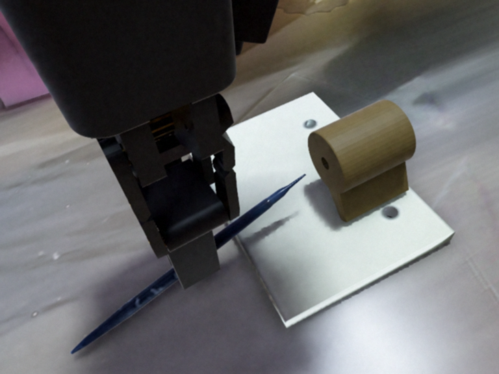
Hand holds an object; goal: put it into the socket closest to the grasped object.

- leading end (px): (305, 174)
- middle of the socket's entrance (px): (325, 163)
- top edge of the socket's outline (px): (322, 157)
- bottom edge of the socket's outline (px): (328, 169)
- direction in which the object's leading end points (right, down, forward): [0.79, -0.61, 0.05]
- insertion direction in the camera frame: [0.89, -0.43, 0.16]
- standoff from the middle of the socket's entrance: 10.8 mm
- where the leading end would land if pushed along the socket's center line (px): (321, 166)
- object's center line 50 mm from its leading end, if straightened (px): (226, 213)

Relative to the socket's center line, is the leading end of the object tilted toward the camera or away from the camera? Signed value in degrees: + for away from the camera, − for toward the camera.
-7

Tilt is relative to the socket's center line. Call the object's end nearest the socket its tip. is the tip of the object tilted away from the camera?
no

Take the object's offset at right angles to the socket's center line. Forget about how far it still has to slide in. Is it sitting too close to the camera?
No

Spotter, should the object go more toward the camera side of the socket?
Yes

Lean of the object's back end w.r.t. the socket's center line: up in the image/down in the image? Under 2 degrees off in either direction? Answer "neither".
down

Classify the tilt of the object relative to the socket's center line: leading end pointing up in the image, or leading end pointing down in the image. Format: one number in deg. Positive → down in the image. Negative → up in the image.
-11
